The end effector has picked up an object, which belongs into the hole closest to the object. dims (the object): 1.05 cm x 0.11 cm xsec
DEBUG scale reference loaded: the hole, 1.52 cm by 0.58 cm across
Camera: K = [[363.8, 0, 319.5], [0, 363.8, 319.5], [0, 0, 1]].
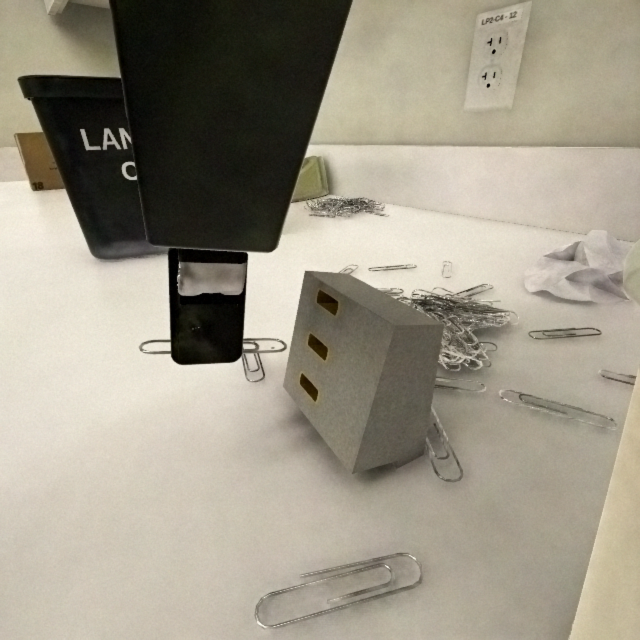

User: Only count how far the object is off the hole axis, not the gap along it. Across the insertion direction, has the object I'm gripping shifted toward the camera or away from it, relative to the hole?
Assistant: It has shifted toward the camera.
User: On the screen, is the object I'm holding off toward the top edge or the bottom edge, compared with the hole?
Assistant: top
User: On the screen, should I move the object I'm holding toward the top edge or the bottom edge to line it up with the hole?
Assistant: bottom
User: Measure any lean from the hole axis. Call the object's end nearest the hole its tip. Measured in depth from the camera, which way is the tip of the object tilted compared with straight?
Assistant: Toward the camera
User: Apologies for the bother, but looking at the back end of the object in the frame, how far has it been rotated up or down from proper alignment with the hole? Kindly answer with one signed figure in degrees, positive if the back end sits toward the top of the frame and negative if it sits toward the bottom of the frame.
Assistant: +2°
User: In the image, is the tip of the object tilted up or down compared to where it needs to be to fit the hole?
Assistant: down
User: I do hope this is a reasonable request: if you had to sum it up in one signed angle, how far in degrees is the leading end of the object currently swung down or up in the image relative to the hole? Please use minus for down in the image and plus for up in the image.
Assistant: -2°
